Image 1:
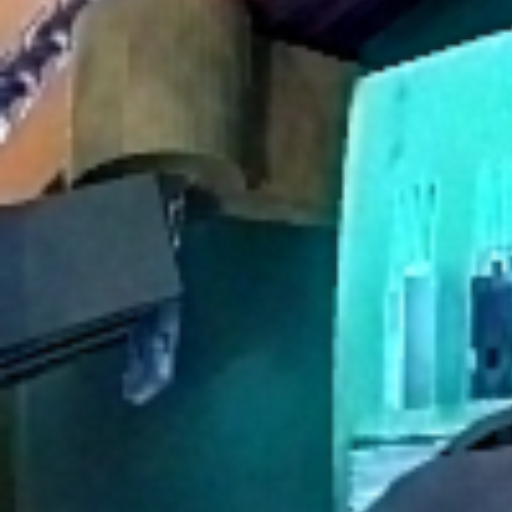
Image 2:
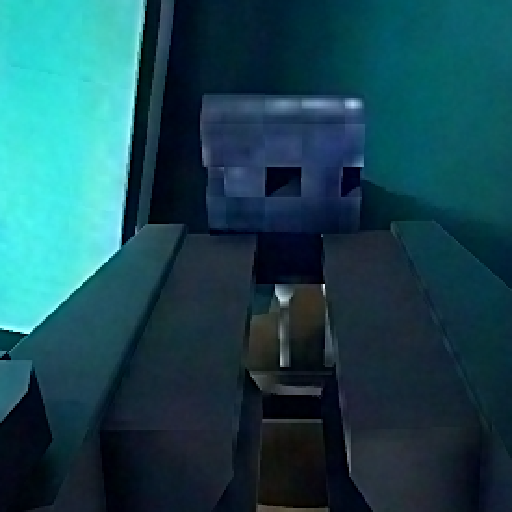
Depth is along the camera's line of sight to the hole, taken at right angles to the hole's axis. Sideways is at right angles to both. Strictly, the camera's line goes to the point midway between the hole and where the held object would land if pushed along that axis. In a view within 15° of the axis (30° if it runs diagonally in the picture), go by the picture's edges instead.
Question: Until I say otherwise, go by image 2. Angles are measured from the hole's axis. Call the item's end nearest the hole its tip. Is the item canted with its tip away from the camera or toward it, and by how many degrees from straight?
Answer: Tip away from the camera, 12°
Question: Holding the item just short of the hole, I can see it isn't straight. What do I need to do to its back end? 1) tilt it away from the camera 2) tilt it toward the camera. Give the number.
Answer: 1
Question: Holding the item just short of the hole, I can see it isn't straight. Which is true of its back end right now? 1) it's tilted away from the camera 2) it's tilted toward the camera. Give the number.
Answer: 2
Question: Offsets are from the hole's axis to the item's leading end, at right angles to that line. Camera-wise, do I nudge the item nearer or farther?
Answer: nearer
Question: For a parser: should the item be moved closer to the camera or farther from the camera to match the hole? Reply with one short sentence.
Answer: It should be moved closer to the camera.
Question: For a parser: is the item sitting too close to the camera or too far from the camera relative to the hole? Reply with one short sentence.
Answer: It is too far from the camera.
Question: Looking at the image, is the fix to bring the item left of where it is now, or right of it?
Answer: The fix is to bring it right.
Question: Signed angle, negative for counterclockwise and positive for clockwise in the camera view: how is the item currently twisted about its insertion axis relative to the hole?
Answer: -2°
